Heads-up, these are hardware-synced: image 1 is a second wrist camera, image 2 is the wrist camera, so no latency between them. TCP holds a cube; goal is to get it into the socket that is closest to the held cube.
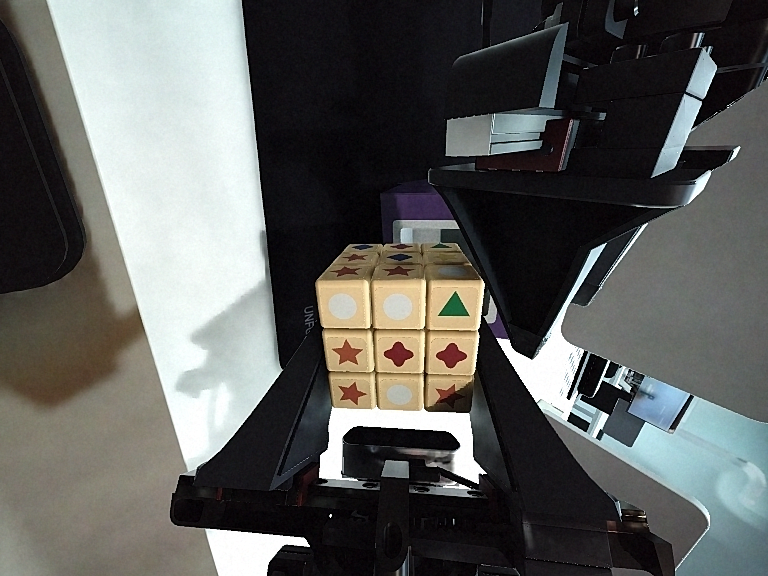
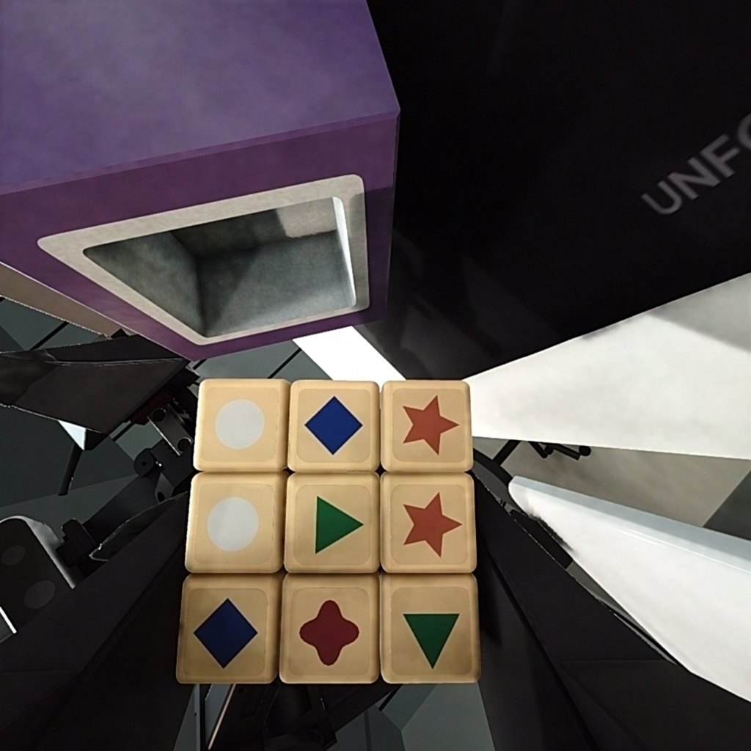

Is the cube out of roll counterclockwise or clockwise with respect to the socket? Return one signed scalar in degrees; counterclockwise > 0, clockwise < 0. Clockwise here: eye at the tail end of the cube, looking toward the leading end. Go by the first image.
-1

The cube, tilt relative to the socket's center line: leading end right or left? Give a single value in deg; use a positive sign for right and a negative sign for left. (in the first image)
-11

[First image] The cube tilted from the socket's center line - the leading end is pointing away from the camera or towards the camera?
Away

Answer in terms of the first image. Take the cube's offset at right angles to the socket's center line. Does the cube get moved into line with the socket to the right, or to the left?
right

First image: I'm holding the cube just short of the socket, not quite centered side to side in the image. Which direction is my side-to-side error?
Leftward.
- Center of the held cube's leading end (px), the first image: (402, 292)
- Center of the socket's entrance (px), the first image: (445, 273)
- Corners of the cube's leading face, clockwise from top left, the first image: (348, 243), (457, 242), (450, 337), (355, 335)
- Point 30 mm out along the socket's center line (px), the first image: (438, 293)
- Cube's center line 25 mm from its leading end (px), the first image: (400, 313)
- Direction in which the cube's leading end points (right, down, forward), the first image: [0.09, -0.38, 0.92]
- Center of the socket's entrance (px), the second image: (255, 285)
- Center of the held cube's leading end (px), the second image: (344, 391)
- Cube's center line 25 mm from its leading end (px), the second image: (343, 481)
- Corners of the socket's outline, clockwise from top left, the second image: (74, 249), (341, 194), (356, 305), (205, 339)
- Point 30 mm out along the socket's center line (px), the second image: (272, 379)
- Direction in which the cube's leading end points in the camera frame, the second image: [0.00, -0.99, 0.16]
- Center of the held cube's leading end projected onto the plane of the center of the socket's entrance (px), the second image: (319, 276)
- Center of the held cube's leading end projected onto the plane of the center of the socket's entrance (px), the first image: (416, 268)
